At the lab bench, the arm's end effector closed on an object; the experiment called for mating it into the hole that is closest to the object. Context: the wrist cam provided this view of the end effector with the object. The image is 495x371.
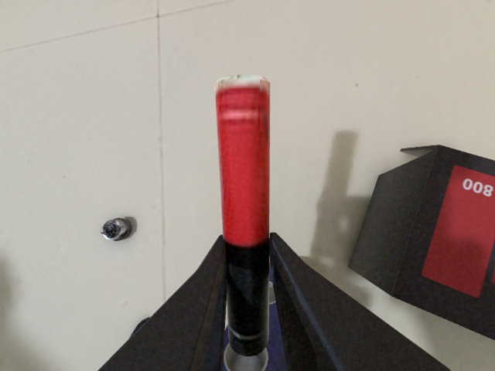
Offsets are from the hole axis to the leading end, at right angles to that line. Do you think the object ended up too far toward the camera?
Yes
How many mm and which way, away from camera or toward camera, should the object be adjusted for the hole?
1.9 mm away from the camera.
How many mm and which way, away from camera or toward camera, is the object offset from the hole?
1.9 mm toward the camera.
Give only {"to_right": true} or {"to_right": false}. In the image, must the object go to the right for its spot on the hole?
{"to_right": false}
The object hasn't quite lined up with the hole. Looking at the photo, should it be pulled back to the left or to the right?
It should be pulled back to the left.
